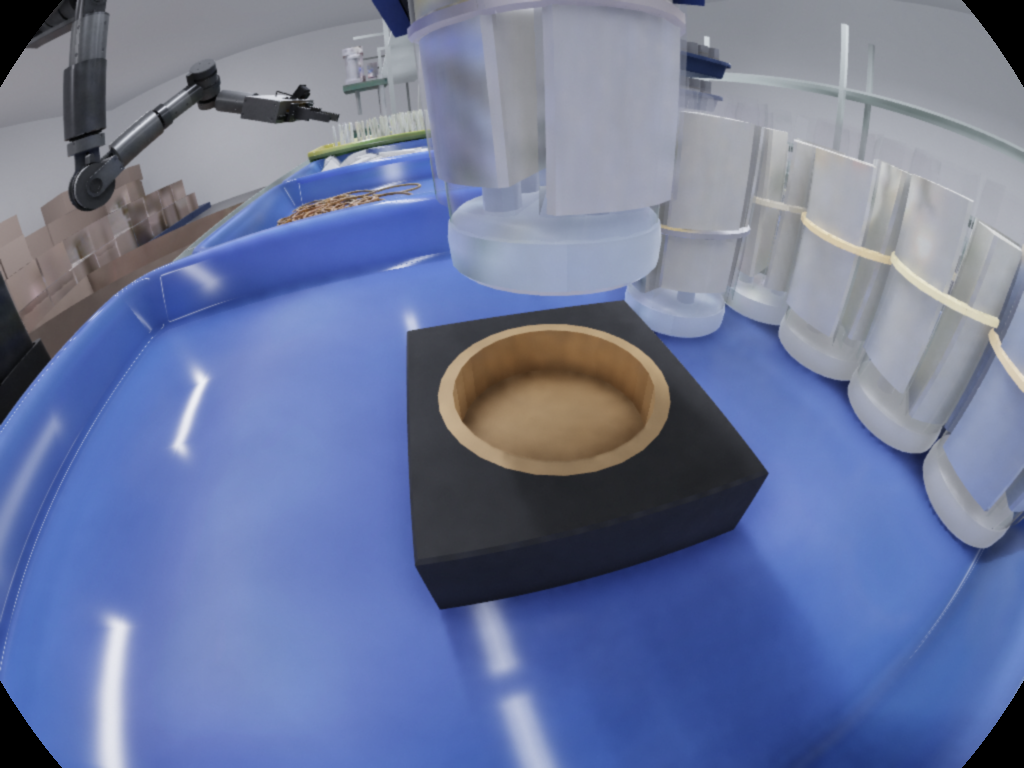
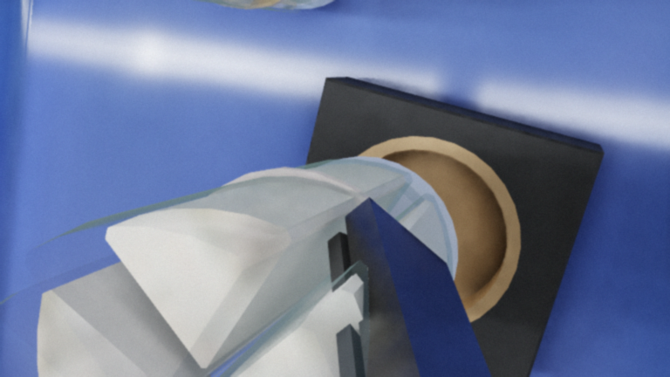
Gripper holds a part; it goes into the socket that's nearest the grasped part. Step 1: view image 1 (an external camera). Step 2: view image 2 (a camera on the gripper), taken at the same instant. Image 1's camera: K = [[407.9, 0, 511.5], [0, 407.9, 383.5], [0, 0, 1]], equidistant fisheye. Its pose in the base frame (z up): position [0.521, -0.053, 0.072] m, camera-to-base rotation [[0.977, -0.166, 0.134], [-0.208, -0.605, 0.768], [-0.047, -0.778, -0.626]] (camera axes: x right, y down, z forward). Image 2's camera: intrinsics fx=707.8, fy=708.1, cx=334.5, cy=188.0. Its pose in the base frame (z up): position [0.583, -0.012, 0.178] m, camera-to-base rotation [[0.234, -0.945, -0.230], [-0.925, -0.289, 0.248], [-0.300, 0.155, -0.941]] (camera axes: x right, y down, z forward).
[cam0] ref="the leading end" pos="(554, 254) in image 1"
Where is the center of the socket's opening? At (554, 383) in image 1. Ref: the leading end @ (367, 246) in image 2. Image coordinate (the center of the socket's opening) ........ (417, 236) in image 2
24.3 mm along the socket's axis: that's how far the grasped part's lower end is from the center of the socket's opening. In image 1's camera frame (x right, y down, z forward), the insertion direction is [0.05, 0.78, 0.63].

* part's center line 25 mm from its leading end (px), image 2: (325, 282)
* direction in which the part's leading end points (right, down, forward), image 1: [0.06, 0.79, 0.62]
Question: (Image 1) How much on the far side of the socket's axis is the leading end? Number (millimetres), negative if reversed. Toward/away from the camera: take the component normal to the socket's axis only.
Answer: 6.2
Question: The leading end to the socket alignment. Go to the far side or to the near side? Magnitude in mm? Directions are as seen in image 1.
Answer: 6.2 mm to the near side
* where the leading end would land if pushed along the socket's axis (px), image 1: (553, 364)
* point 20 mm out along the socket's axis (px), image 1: (555, 291)
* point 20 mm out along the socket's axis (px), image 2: (398, 258)
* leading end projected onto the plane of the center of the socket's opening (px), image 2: (394, 222)
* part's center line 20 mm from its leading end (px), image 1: (552, 143)
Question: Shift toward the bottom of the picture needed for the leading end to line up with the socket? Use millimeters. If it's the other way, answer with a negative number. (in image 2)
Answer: 3.1
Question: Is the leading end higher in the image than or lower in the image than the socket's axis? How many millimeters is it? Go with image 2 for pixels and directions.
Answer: 3.1 mm higher
